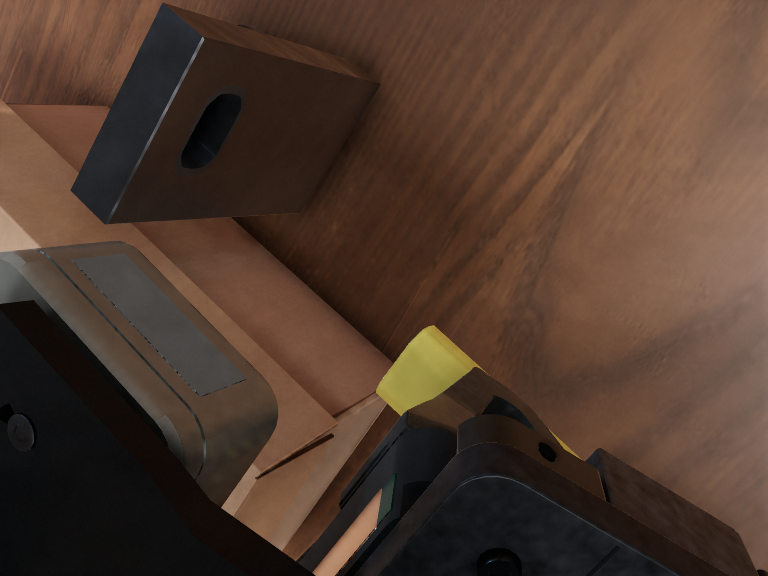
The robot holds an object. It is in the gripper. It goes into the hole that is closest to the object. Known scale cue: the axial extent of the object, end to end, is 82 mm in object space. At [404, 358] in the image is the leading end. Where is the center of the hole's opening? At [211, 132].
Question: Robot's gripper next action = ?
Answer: Move the object 11.1 mm toward the top of the picture and 4.8 mm to the near side. Then guide it straight in.
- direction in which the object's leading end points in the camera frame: [-0.72, -0.64, 0.28]
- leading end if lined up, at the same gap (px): [429, 325]
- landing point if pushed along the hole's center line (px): [192, 165]
